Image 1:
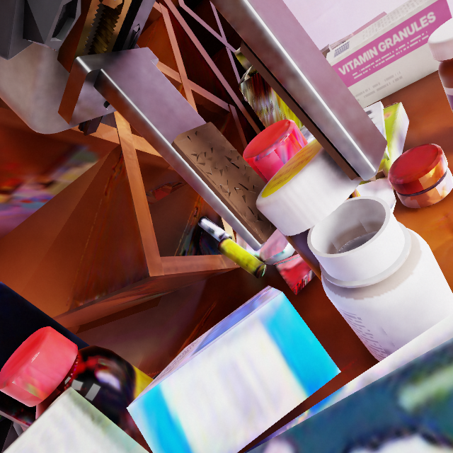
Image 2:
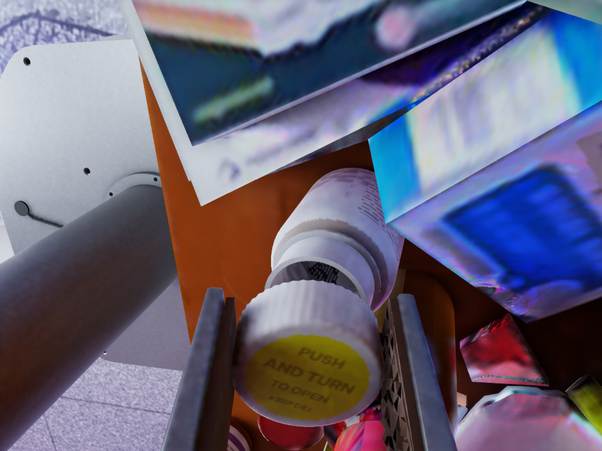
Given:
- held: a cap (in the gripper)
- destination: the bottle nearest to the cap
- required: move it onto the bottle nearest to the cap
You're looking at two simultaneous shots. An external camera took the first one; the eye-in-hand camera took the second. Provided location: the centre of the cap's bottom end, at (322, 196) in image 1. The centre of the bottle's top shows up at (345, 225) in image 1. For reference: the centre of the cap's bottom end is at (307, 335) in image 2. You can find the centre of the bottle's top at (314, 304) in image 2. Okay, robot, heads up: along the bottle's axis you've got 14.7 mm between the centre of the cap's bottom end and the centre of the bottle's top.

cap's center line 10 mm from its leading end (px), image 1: (302, 176)
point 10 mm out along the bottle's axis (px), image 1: (333, 205)
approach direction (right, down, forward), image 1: [0.59, 0.69, 0.41]
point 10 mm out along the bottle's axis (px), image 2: (305, 323)
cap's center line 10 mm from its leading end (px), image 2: (307, 364)
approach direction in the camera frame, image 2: [0.26, -0.40, 0.88]
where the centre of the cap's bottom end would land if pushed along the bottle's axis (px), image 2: (320, 306)
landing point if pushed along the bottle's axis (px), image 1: (340, 226)

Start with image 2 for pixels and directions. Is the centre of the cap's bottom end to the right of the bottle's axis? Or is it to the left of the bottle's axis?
right

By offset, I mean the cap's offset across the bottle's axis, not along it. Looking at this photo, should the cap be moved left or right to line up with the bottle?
It should be moved left.

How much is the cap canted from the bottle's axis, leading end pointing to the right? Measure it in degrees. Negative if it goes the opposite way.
-16

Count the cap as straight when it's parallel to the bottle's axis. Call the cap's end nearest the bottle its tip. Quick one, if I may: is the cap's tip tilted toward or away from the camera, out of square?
Toward

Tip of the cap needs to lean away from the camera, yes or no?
Yes
